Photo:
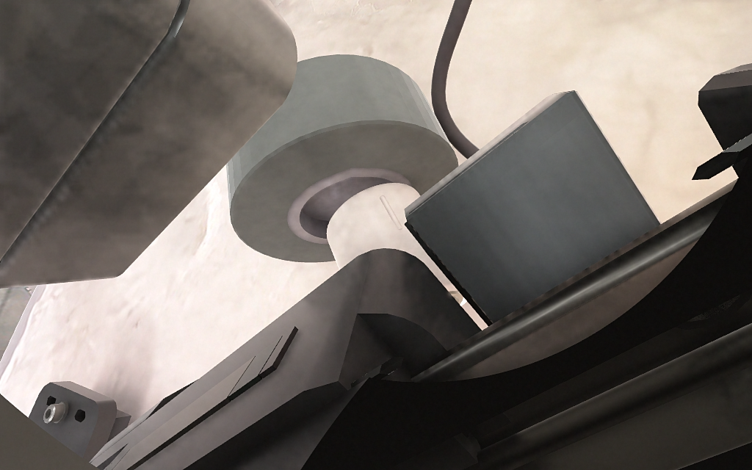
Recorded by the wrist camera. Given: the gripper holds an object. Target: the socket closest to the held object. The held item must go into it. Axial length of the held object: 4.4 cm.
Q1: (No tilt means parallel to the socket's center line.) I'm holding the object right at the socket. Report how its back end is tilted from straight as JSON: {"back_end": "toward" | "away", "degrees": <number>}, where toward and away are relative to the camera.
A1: {"back_end": "toward", "degrees": 6}
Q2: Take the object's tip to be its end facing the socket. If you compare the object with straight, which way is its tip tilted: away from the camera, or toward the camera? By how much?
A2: Away from the camera, 6 degrees
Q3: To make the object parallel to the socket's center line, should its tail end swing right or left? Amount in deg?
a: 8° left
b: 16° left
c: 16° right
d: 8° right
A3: a
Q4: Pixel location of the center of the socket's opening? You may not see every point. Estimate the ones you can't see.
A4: (352, 212)
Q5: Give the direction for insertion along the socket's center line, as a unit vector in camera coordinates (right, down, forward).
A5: [-0.27, -0.85, 0.45]
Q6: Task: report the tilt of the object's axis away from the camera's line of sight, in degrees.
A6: 56°
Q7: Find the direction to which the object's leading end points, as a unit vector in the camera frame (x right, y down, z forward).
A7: [-0.39, -0.76, 0.53]
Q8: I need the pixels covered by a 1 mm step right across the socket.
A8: 2.4
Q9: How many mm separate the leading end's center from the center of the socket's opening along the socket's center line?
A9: 5.6 mm
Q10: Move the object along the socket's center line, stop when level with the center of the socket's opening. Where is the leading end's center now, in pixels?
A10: (370, 208)
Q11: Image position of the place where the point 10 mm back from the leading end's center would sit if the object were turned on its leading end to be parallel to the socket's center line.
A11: (381, 241)
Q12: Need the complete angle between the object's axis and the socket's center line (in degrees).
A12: 10°
